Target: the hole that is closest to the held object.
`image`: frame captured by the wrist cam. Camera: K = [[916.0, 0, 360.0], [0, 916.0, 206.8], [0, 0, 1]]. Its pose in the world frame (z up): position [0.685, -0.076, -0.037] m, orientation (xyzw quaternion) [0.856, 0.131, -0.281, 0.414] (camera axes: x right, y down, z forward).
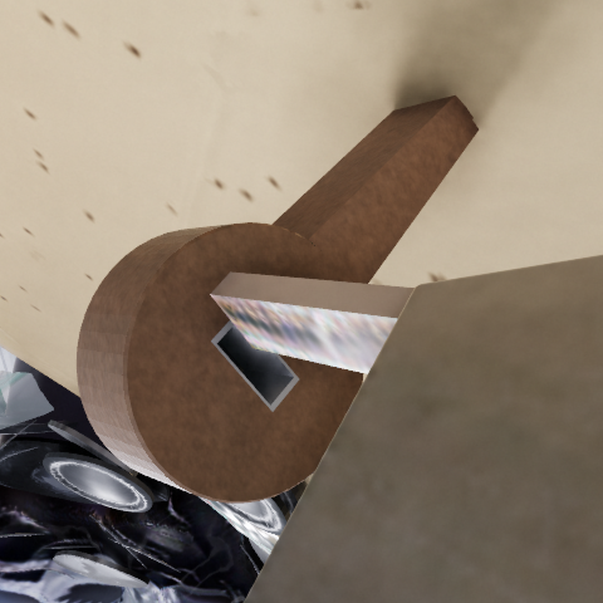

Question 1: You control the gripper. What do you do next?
Swing the held object's tail end 3.7° up in the image and 2.8° closer to the camera, pivoting on its leading end. Roll it 2.4° clockwise, as seen from its tail end. Move the held object 7 mm down in the image and 5 mm farther from the camera. Then guide it straight in.
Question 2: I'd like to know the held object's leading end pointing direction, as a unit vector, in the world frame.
[-0.80, -0.60, -0.02]
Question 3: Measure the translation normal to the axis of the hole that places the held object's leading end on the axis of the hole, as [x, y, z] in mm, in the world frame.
[5.9, -6.7, 1.9]
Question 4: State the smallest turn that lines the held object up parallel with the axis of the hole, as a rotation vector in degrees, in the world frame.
[-1, 1, 5]
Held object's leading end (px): (238, 310)
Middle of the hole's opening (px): (256, 360)
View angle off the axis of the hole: 30.8°
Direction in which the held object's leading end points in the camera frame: [-0.63, 0.00, 0.78]
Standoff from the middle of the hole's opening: 3 mm
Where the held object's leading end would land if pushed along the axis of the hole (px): (230, 309)
